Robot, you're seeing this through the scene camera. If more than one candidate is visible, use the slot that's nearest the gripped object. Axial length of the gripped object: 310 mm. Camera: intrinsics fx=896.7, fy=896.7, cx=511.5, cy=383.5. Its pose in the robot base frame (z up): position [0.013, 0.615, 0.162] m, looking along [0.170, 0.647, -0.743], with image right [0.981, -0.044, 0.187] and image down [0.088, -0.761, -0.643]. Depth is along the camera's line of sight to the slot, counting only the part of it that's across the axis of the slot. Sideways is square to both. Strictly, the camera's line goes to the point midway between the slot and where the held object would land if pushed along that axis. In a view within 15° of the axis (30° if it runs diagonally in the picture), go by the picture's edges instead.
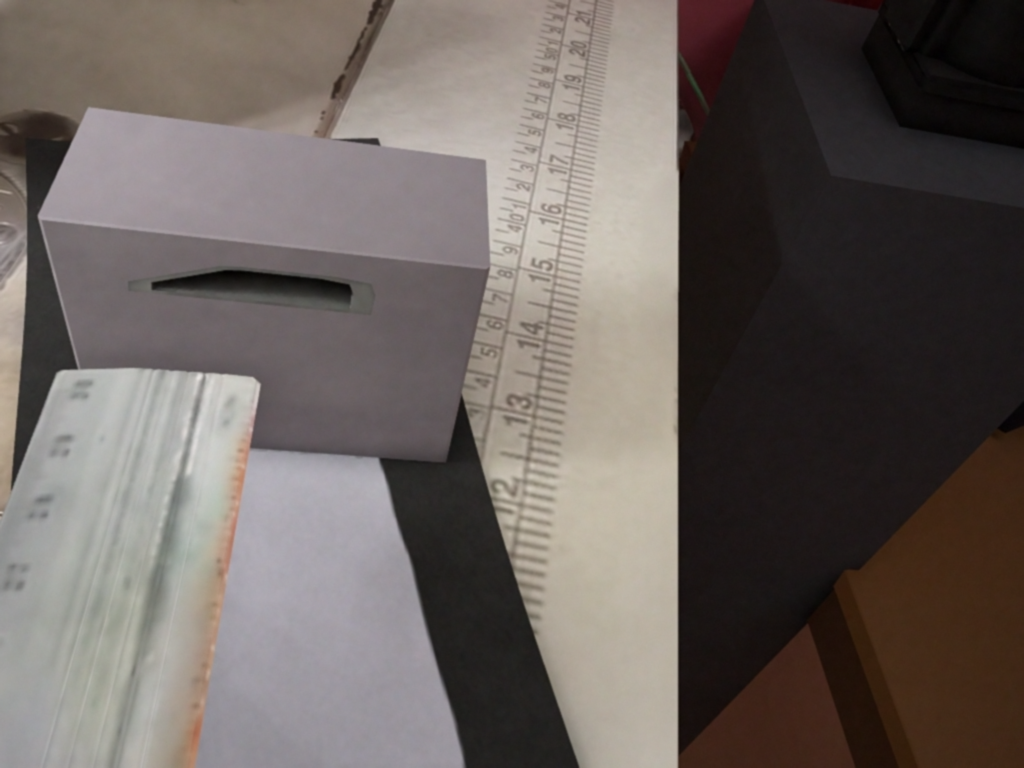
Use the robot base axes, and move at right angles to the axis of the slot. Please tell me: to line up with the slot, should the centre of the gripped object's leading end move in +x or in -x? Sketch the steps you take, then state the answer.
Move right ≈ 10.5 mm, along [0.98, 0.00, -0.21]
Move away from the camera ≈ 0.9 mm, along [-0.21, 0.00, -0.98]
x: 10.5 × 0.98 + 0.9 × -0.21 = 10.1 mm
Answer: +x
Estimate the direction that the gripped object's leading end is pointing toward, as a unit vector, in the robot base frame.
[-0.01, 1.00, -0.01]
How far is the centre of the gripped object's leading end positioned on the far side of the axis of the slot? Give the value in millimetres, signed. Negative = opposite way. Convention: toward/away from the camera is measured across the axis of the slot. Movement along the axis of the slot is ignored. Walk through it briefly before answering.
Leading end at (160, 373), slot at (253, 286)
Gap along the axis ≈ 23.8 mm
Pushed straight in, it lands at (190, 266)
Its miss has a component of 3.9 px towards the camera
Scale that way ≈ 4.2 px/mm
Offset = 3.9 / 4.2 = 0.9 mm
Answer: -0.9
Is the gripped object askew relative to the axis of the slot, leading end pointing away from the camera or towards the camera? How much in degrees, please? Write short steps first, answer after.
If it were straight, the gripped object would be seen about 51° from end-on
It's seen about 51° from end-on
Its back end leans 51 - 51 = 0°
Answer: 0 degrees
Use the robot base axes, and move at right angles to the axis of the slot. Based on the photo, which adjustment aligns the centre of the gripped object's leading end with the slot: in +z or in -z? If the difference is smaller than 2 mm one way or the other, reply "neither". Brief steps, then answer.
Move right ≈ 10.5 mm, along [0.98, 0.00, -0.21]
Move away from the camera ≈ 0.9 mm, along [-0.21, 0.00, -0.98]
z: 10.5 × -0.21 + 0.9 × -0.98 = -3.1 mm
Answer: -z
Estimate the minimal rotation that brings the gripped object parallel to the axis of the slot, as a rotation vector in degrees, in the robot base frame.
[1, 0, 0]
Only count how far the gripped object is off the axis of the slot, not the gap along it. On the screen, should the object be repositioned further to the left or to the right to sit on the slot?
It should be repositioned further to the right.
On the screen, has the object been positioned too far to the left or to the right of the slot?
It has been positioned too far to the left.
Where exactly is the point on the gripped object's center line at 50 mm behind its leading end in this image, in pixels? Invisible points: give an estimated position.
(70, 702)
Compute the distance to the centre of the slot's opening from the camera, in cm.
16.1 cm
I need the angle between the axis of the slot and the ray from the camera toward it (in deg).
45 degrees
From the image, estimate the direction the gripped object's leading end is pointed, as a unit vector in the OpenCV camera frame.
[-0.05, -0.76, 0.65]
